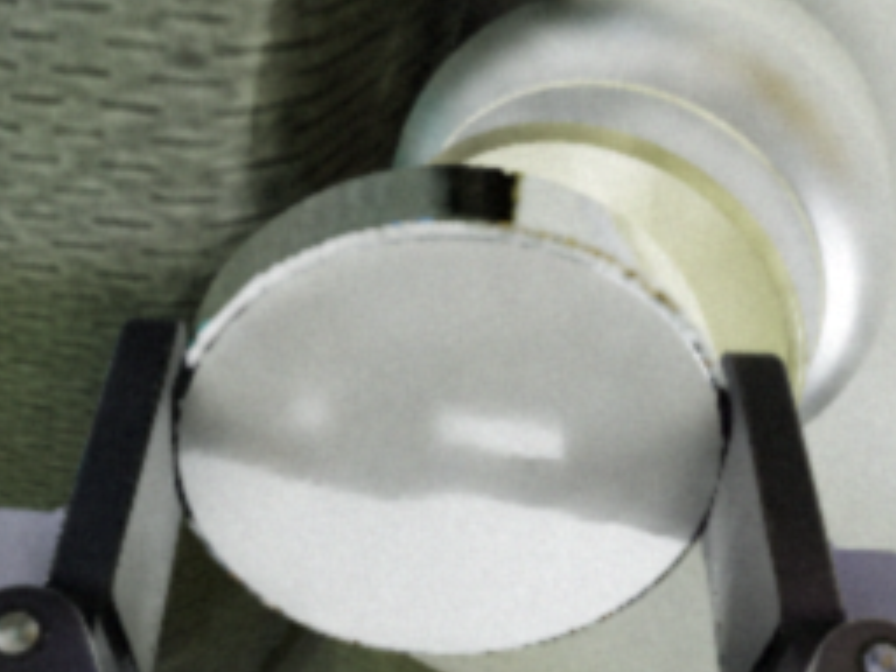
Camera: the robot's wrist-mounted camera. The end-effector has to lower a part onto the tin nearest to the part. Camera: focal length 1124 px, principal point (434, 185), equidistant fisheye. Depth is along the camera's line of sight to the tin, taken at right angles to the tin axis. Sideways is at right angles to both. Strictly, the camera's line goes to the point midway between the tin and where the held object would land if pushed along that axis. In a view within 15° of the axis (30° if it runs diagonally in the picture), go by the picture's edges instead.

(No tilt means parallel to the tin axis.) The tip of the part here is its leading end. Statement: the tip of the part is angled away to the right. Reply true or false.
false

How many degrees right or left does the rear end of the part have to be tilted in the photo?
22° left.

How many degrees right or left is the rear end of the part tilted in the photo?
22° right.

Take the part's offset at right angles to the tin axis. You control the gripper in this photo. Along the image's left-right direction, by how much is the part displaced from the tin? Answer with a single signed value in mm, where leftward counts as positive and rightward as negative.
+9 mm
